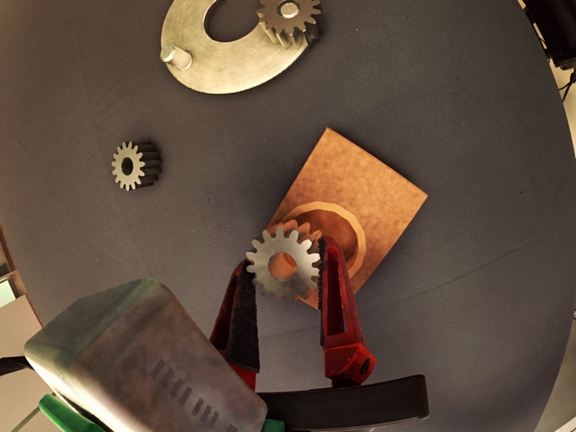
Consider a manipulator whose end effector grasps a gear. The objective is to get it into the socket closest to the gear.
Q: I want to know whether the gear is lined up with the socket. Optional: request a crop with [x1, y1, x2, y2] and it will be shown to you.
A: [170, 110, 390, 330]
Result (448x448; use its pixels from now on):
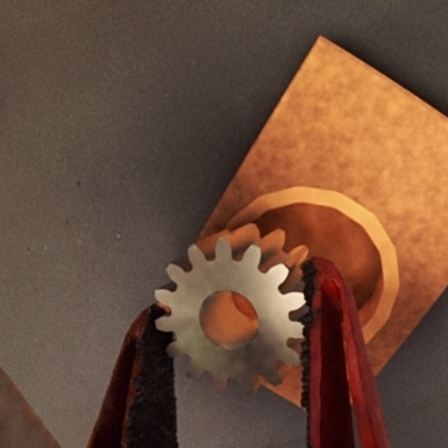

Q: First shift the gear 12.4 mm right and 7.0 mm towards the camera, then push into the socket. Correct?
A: No. Tilt the gear's rear end 9 deg right and 4 deg away from the camera, pivoting on its leading end. Then make that move, and guide it straight in.

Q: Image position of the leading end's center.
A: [256, 294]

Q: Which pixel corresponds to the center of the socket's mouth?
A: [304, 280]

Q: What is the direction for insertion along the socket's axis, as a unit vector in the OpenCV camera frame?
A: [0.19, -0.23, 0.96]

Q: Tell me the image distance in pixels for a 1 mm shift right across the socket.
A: 3.3

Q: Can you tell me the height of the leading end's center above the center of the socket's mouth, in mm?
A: 4.9 mm

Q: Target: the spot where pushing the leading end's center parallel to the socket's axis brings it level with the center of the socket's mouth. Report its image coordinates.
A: [258, 288]
